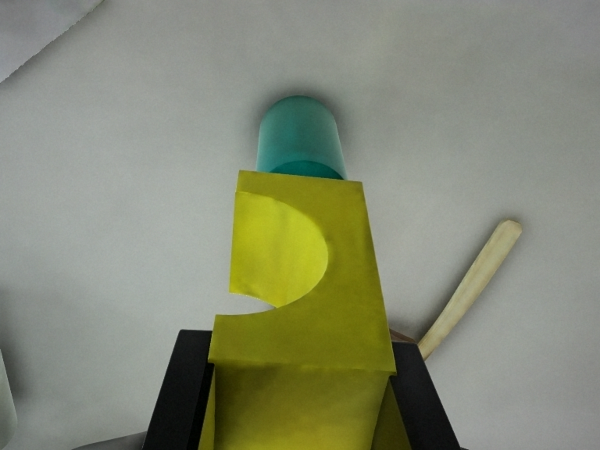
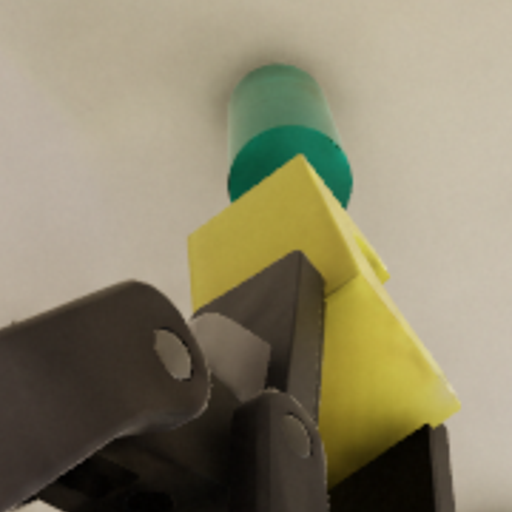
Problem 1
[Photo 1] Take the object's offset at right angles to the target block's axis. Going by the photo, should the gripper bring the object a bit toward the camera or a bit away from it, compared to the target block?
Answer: A bit away from the camera, 6 mm.
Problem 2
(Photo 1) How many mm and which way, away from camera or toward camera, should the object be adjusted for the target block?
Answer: 6 mm away from the camera.
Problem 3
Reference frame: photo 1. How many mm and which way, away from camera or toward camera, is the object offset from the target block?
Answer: 6 mm toward the camera.
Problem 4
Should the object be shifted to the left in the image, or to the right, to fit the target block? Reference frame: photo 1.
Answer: It should be shifted to the right.
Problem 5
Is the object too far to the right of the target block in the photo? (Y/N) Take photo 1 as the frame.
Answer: N
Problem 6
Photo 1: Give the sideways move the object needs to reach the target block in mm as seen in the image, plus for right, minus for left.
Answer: +2 mm
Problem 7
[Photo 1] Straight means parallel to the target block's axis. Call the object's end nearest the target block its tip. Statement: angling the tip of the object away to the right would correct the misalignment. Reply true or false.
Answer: false
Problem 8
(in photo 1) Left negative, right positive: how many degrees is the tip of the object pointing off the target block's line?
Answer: 2°
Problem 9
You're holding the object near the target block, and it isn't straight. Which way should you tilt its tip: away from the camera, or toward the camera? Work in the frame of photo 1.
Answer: away
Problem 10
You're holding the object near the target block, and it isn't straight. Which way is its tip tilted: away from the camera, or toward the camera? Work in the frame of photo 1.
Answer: toward
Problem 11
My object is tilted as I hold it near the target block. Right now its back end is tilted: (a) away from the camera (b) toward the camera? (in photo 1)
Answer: a
